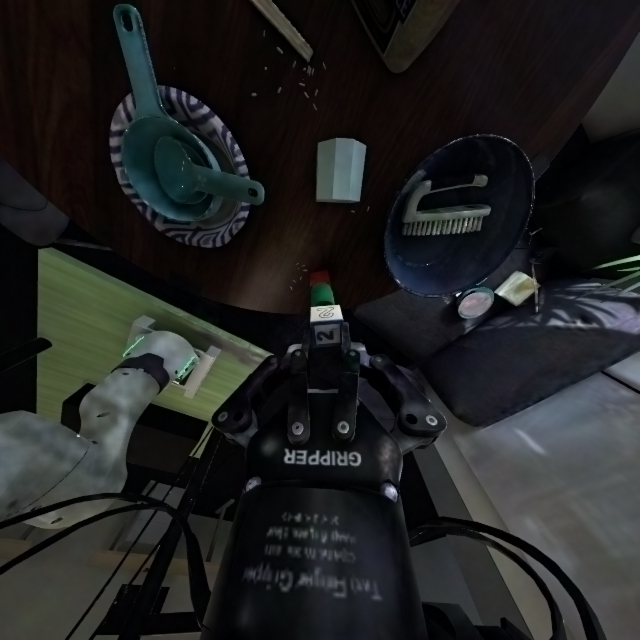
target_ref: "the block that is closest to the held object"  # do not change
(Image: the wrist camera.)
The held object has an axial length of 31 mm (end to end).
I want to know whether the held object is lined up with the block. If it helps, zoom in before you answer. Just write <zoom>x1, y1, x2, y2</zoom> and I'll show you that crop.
<zoom>280, 270, 380, 370</zoom>
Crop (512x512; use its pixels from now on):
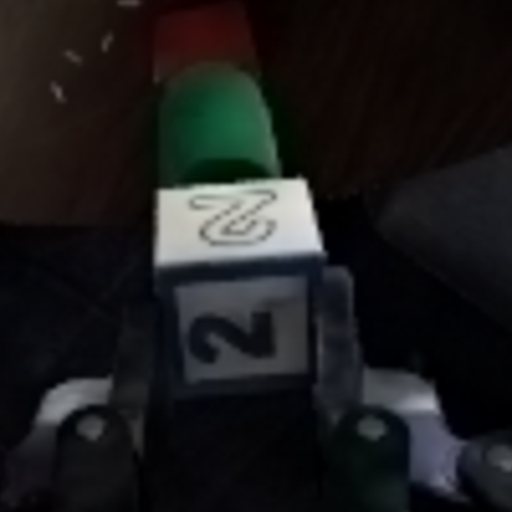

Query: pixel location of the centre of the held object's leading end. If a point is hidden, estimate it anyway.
(236, 246)

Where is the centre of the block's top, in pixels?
(224, 214)

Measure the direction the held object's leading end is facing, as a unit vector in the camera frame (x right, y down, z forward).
[-0.02, -0.51, 0.86]

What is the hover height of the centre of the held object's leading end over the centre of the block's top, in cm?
1.22 cm

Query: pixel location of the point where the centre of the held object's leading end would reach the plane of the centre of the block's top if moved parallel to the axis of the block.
(232, 219)

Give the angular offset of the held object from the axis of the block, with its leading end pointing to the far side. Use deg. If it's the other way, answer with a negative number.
-1

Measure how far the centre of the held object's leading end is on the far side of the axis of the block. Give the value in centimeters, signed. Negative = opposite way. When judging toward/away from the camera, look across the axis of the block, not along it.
0.16

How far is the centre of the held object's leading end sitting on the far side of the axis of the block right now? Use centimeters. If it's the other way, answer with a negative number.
0.16
